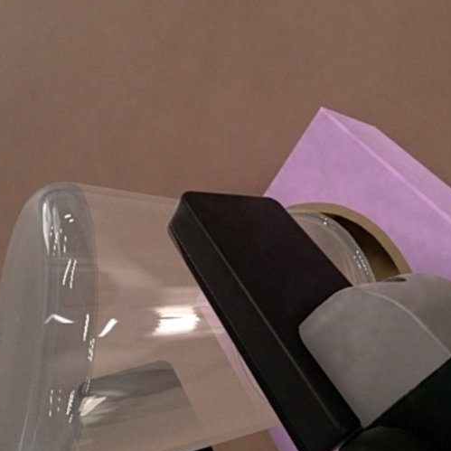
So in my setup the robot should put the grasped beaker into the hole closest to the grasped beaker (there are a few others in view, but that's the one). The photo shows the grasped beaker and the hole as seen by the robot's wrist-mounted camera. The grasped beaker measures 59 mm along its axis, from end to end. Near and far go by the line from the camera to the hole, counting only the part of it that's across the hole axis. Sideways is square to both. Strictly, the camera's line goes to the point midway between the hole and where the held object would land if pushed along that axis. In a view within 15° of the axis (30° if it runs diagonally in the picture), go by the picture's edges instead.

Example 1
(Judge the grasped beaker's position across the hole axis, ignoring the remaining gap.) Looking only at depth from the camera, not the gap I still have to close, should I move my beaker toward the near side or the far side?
Toward the far side.
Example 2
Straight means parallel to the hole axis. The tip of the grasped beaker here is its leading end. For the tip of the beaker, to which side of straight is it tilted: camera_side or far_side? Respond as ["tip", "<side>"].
["tip", "camera_side"]
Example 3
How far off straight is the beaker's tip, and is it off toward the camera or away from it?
4°, toward the camera
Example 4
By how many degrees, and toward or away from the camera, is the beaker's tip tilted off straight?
4 degrees, toward the camera.
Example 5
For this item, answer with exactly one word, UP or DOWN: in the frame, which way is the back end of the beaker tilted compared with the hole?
UP
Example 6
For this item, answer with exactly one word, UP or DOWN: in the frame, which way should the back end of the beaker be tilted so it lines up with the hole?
DOWN
